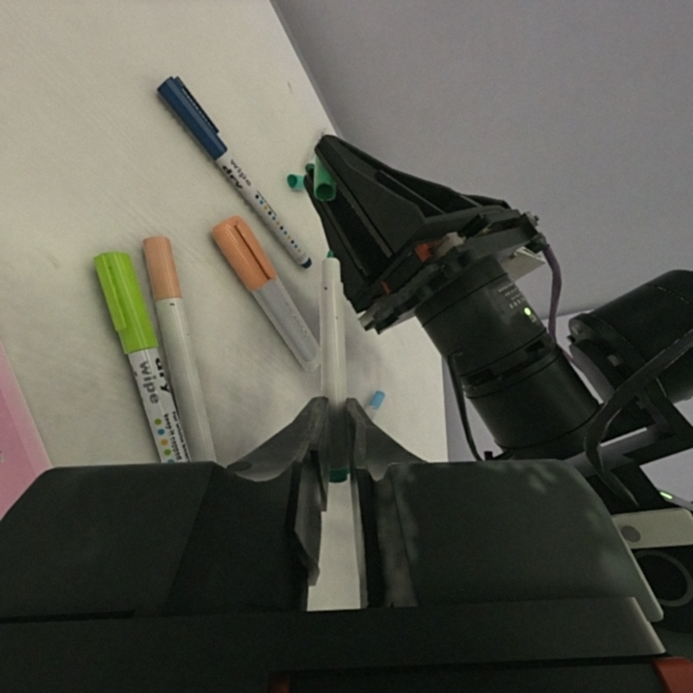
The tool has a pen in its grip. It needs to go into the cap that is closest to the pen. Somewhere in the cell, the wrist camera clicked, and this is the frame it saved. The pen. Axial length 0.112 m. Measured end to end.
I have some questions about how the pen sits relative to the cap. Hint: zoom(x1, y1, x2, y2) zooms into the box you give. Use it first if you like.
zoom(220, 150, 410, 340)
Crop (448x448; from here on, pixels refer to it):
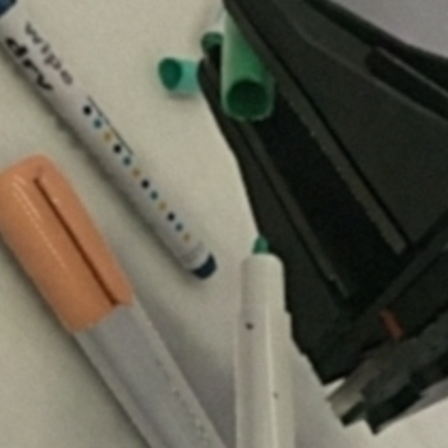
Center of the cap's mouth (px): (247, 99)
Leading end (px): (259, 236)
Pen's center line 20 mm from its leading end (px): (262, 323)
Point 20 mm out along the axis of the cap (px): (248, 161)
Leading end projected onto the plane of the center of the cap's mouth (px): (258, 126)
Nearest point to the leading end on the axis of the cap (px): (248, 211)
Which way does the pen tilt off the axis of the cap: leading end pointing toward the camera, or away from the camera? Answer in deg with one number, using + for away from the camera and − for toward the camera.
-16
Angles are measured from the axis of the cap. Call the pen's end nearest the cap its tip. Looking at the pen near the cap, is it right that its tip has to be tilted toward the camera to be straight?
No
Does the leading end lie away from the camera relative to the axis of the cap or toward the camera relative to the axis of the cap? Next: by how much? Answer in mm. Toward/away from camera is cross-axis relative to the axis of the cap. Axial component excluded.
Away, 7.1 mm
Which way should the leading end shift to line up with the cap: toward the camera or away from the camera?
Toward
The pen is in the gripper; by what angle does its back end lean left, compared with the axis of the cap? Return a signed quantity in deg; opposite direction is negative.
-1
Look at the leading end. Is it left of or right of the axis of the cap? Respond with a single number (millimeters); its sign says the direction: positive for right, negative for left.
+2.4
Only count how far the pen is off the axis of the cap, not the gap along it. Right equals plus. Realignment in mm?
-2.4 mm
